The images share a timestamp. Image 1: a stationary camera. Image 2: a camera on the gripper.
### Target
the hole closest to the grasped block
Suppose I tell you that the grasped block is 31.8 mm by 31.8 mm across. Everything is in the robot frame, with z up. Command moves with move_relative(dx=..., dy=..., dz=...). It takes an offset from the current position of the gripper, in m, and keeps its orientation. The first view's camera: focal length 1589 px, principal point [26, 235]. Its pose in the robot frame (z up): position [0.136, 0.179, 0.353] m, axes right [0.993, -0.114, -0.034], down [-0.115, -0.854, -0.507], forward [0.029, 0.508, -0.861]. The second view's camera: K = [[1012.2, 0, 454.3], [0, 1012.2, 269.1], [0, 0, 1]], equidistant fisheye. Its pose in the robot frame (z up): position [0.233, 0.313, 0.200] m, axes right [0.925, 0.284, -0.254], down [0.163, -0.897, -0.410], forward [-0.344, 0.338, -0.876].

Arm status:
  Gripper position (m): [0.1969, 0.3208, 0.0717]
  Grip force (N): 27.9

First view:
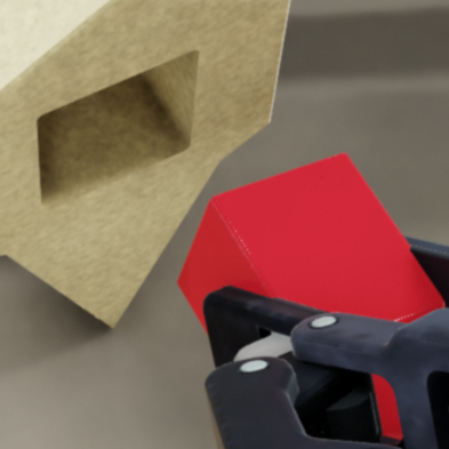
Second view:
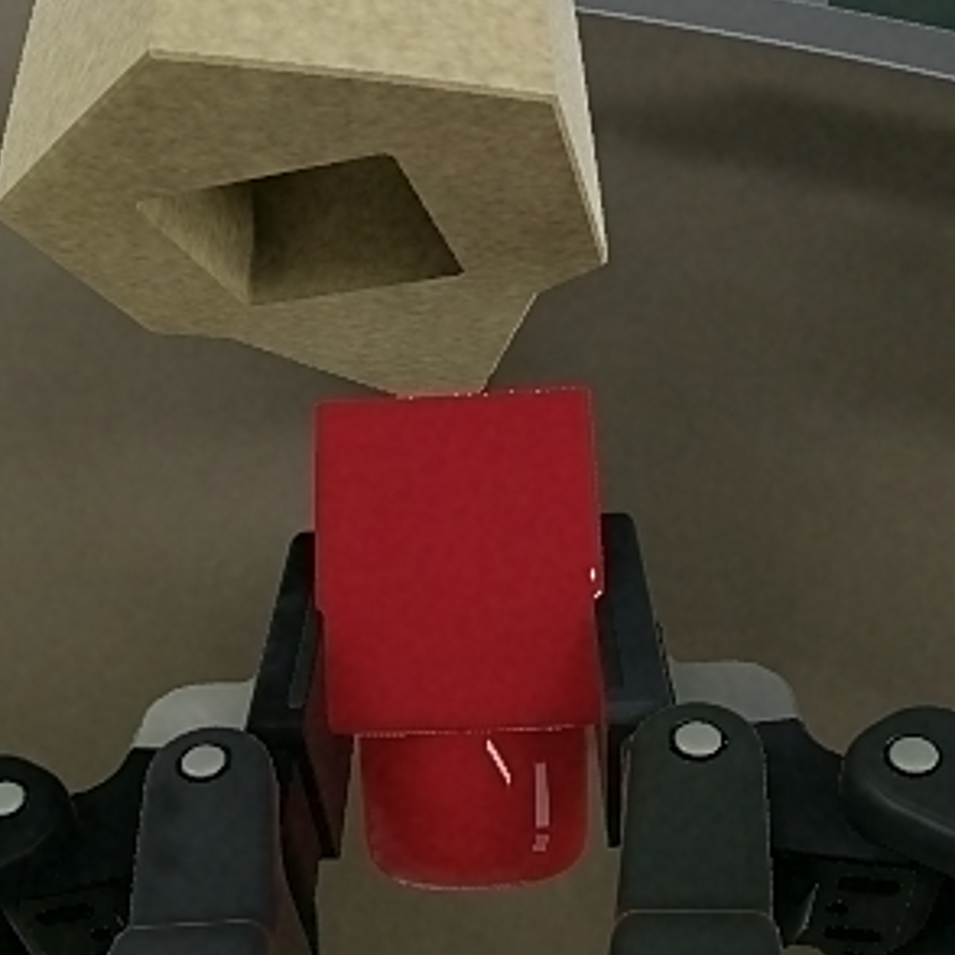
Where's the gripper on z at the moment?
0.0717 m
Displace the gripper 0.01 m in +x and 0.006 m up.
move_relative(dx=0.0100, dy=0.0000, dz=0.0060)
